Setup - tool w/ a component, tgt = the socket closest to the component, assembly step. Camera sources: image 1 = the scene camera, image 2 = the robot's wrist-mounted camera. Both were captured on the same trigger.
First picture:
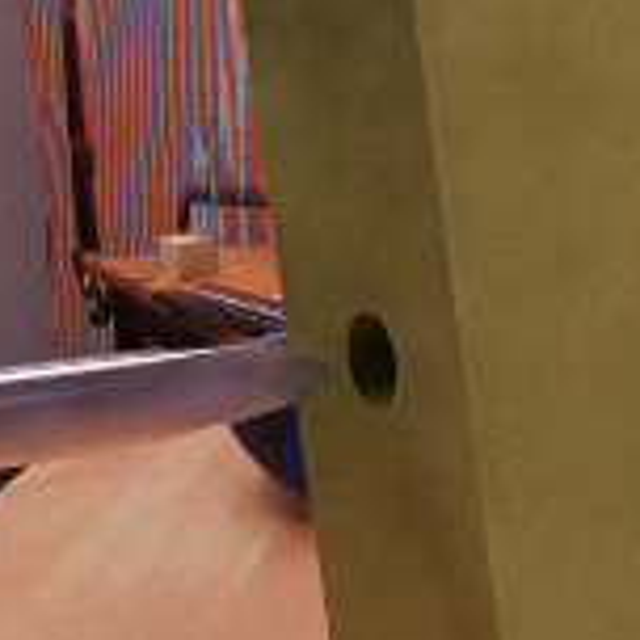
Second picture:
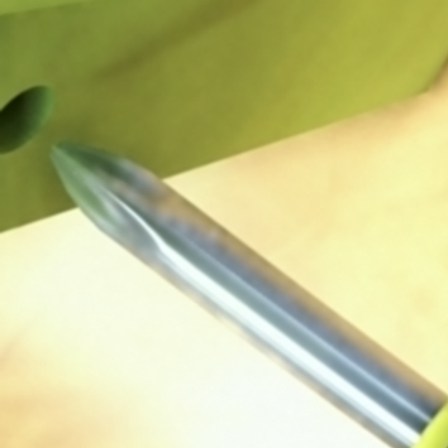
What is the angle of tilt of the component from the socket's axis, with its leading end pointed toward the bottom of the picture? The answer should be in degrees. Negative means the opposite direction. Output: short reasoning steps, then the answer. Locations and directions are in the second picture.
Leading end at (56, 148)
30 mm back along its center line: (355, 373)
If it were straight, that would be at (349, 388)
The difference has a component of 14.3 px toward the top of the picture
At about 12.62 px/mm, that's 14.3 / 12.62 = 1.1 mm
Its back end leans asin(1.1 / 30) = 2° that way, so its leading end points toward the bottom of the picture
So: 2

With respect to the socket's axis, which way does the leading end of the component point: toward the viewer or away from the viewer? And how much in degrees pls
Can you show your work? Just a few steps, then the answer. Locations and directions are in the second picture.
Leading end at (56, 148)
30 mm back along its center line: (355, 373)
If it were straight, that would be at (349, 388)
The difference has a component of 4.7 px toward the viewer
At about 2.74 px/mm, that's 4.7 / 2.74 = 1.7 mm
Its back end leans asin(1.7 / 30) = 3° that way, so its leading end points away from the viewer
So: Away, 3°
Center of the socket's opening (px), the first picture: (371, 360)
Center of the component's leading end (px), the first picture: (328, 371)
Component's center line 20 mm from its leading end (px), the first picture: (49, 411)
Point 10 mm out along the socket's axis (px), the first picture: (241, 381)
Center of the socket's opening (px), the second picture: (21, 120)
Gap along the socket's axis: 3.4 mm
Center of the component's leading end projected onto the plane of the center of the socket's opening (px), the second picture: (22, 121)
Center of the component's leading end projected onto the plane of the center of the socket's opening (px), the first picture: (370, 363)
